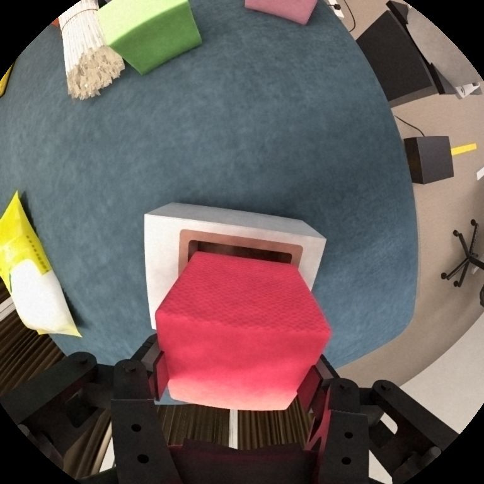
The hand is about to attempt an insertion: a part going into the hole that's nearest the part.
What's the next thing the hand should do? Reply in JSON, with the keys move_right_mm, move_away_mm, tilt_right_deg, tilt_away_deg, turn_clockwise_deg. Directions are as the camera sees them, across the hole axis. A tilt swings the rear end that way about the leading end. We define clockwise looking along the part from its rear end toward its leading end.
{"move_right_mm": -3.8, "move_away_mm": -5.9, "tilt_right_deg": 1, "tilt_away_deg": 1, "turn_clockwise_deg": 0}
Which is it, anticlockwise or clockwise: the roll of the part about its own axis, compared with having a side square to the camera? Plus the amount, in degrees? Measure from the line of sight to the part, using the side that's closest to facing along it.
clockwise, 6°
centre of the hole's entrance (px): (234, 292)
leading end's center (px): (239, 300)
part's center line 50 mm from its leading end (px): (237, 350)
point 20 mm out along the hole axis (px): (233, 308)
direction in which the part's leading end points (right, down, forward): [0.01, -0.30, 0.95]
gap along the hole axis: 1.7 mm
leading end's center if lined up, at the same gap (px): (234, 293)
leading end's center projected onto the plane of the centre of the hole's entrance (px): (239, 298)
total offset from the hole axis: 7.0 mm
